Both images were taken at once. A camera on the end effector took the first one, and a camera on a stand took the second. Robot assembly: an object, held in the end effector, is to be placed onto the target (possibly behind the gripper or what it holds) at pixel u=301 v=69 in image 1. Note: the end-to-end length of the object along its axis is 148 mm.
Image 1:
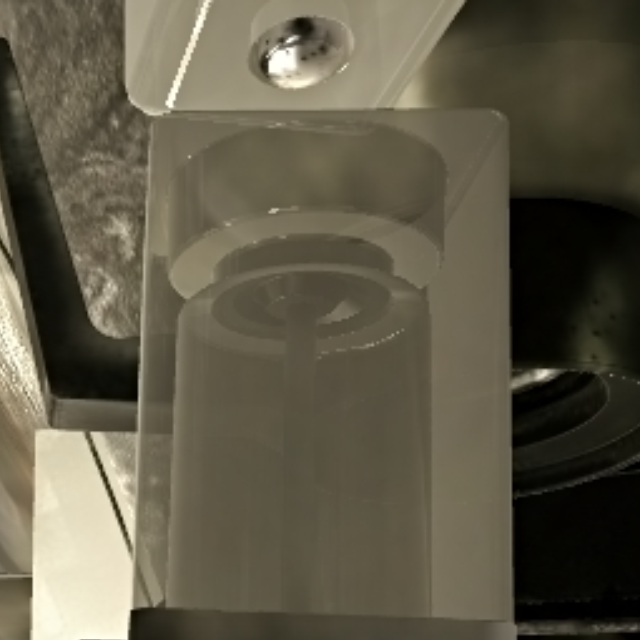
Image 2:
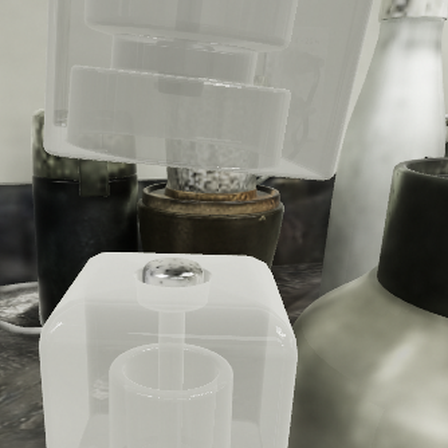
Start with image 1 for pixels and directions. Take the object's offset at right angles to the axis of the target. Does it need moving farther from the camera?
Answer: Yes.

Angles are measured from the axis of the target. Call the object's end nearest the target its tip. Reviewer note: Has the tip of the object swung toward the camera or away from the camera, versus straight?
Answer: The tip has swung 5.1° toward the camera.

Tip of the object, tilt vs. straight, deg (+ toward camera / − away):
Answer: 5.1°

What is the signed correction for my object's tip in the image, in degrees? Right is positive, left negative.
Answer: -3.1°
